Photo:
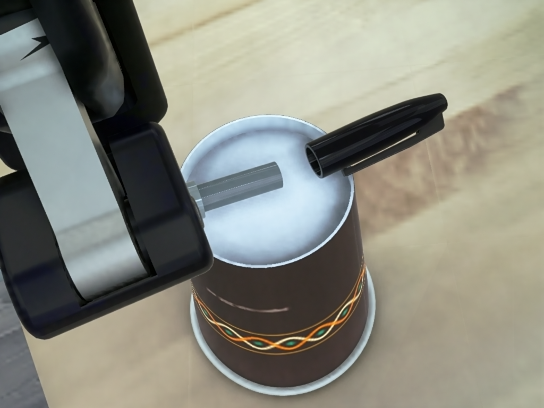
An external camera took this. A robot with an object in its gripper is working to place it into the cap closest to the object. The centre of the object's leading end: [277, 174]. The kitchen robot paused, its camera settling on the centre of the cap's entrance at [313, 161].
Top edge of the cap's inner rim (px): [306, 147]
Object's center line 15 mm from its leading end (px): [234, 188]
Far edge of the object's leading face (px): [274, 176]
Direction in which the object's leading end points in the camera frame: [0.92, -0.30, 0.24]
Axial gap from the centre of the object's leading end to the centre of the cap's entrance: 13.4 mm
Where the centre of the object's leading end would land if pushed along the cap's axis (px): [314, 157]
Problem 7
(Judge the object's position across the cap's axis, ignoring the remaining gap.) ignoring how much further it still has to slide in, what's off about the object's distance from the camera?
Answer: it's too close
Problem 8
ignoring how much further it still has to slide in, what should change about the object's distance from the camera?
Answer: make it farther
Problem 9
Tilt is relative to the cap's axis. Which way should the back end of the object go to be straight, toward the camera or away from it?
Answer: Away from the camera, by 4.1°.
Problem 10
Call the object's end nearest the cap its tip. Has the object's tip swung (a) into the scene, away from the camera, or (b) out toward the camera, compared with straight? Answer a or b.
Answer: a
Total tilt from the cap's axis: 8.4°
